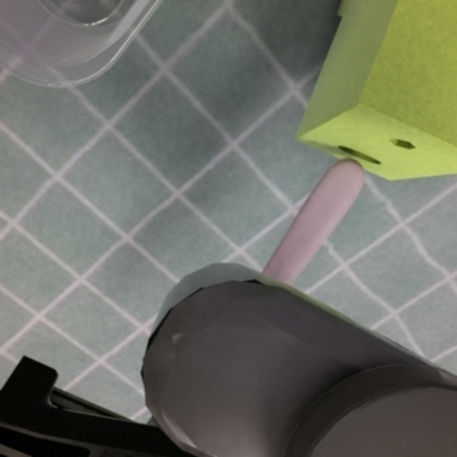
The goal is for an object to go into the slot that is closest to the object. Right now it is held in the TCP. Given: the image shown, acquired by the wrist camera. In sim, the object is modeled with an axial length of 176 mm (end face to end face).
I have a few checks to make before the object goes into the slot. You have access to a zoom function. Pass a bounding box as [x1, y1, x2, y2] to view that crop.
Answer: [230, 120, 440, 330]
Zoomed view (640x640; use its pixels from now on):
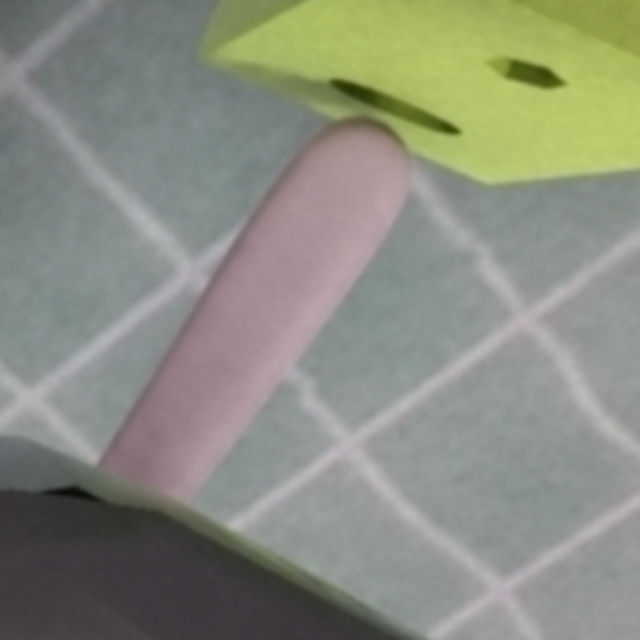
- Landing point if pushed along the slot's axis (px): (394, 106)
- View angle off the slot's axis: 76°
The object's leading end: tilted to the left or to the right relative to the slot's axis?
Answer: Right
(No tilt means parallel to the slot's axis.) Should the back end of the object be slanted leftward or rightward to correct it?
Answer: It should be slanted rightward.
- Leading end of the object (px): (387, 124)
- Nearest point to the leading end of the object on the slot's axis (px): (387, 124)
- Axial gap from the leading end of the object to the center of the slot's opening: 2.4 mm
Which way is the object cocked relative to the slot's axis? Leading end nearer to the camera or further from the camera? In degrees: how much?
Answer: Nearer, 15°
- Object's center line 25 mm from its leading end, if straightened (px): (313, 308)
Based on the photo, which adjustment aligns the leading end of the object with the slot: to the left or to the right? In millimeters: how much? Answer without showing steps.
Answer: Right, 0.1 mm
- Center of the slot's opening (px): (394, 107)
